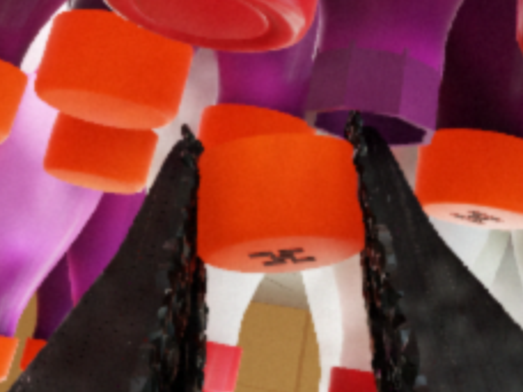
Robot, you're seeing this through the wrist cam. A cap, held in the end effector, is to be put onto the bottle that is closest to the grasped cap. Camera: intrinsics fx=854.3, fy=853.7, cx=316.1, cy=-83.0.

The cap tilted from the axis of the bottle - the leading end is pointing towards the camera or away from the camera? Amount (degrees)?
away, 6°
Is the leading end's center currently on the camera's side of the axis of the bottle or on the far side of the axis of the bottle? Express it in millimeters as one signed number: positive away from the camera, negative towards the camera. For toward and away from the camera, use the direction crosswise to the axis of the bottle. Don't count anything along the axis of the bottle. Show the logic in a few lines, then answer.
Leading end at (278, 163), bottle at (368, 128)
Gap along the axis ≈ 8.8 mm
Pushed straight on, it lands at (287, 115)
Its miss has a component of 0.7 px away from the camera
Scale that way ≈ 1.45 px/mm
Offset = 0.7 / 1.45 = 0.5 mm
=> 0.5
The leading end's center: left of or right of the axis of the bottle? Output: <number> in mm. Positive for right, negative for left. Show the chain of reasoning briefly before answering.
Leading end at (278, 163), bottle at (368, 128)
Gap along the axis ≈ 8.8 mm
Pushed straight on, it lands at (287, 115)
Its miss has a component of 83.0 px left
Scale that way ≈ 5.47 px/mm
Offset = 83.0 / 5.47 = 15.2 mm
=> -15.2
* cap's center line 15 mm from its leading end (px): (282, 250)
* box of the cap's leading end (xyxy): [193, 133, 361, 189]
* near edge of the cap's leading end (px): (276, 133)
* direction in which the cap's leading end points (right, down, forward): [-0.07, -0.83, 0.56]
